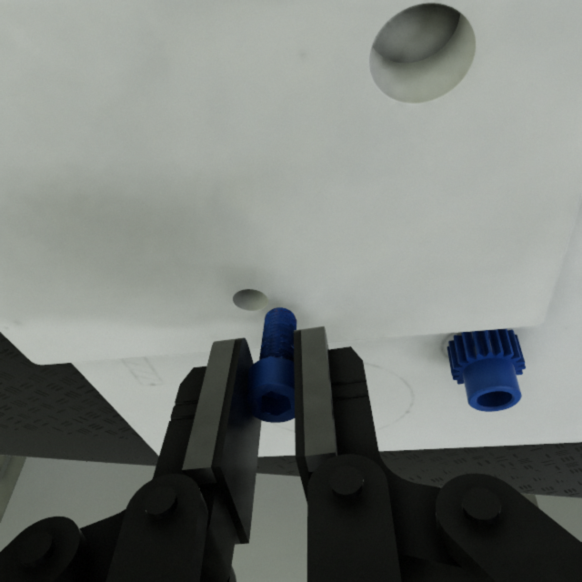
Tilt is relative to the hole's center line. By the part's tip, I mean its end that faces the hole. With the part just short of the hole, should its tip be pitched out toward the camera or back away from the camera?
Out toward the camera

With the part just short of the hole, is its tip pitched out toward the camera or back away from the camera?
Back away from the camera

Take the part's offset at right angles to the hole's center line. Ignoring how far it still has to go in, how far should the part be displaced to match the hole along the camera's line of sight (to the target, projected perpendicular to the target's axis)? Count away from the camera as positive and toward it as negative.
-0.8 mm

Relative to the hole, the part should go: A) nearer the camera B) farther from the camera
A

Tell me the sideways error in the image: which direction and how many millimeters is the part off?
Right, 8.1 mm
